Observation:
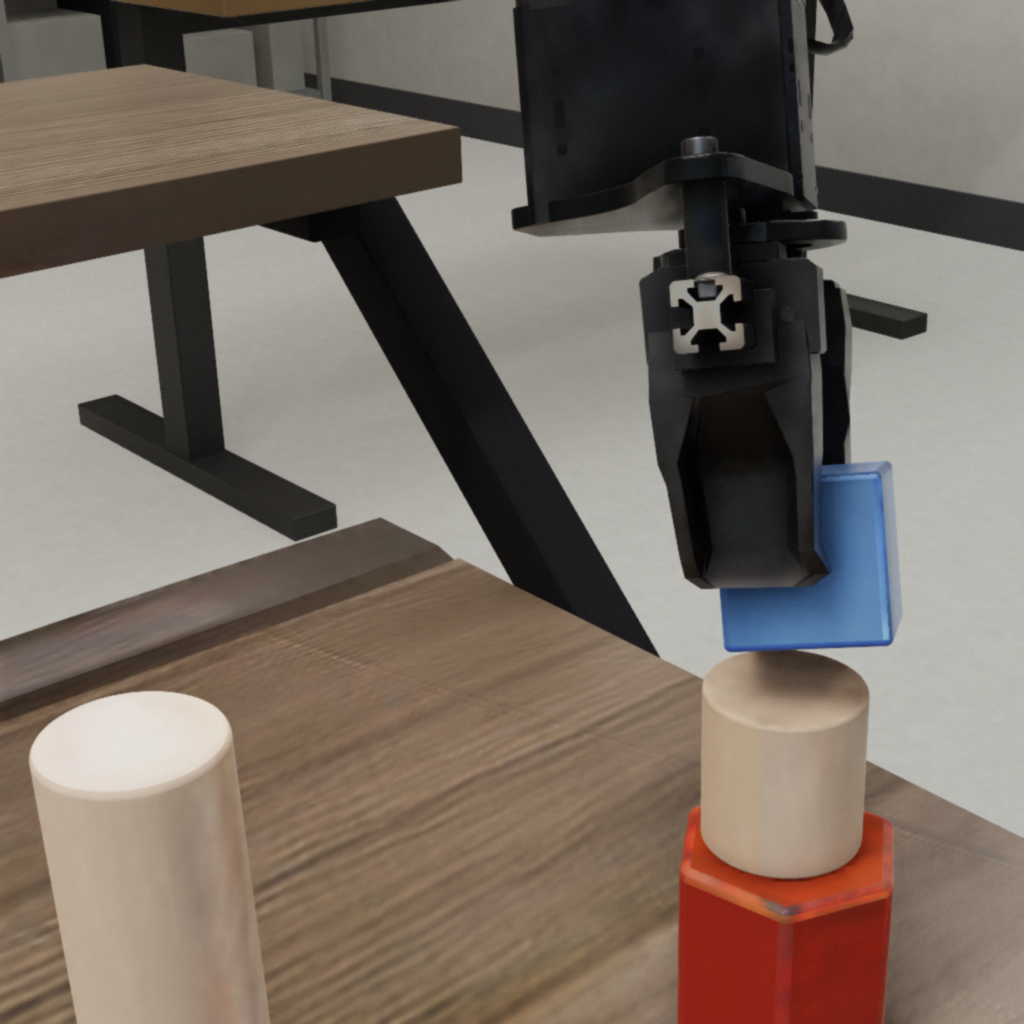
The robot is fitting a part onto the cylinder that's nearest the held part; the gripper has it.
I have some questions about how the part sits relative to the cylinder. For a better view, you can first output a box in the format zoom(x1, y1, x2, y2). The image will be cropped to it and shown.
zoom(604, 410, 1024, 830)
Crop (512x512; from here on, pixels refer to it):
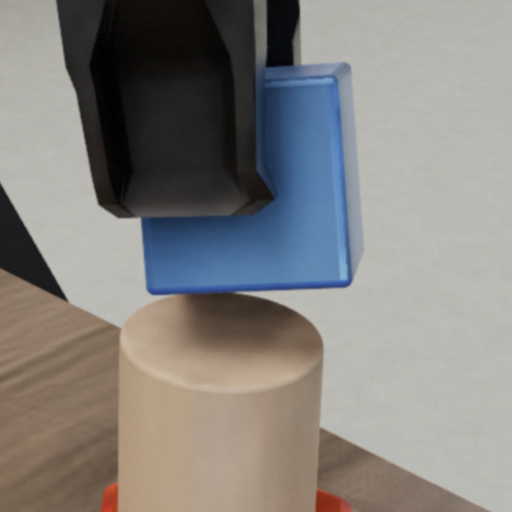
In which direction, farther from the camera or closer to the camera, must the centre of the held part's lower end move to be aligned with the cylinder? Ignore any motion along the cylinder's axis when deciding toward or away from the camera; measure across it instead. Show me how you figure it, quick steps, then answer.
Lower end at (259, 275), cylinder at (221, 337)
Gap along the axis ≈ 8.2 mm
Pushed straight on, it lands at (256, 325)
Its miss has a component of 13.3 px farther from the camera
Scale that way ≈ 3.36 px/mm
Offset = 13.3 / 3.36 = 4.0 mm
=> closer
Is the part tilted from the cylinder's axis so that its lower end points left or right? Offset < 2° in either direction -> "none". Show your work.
Lower end at (259, 275)
10 mm back along its center line: (253, 205)
If it were straight, that would be at (262, 212)
The difference has a component of 8.3 px left
At about 7.19 px/mm, that's 8.3 / 7.19 = 1.2 mm
Its upper end leans asin(1.2 / 10) = 7° that way, so its lower end points right
=> right
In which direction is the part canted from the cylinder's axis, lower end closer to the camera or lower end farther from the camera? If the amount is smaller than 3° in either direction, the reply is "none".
closer
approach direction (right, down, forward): [0.03, 0.92, 0.39]
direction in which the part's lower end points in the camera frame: [0.09, 0.99, 0.07]
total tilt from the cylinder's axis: 19°
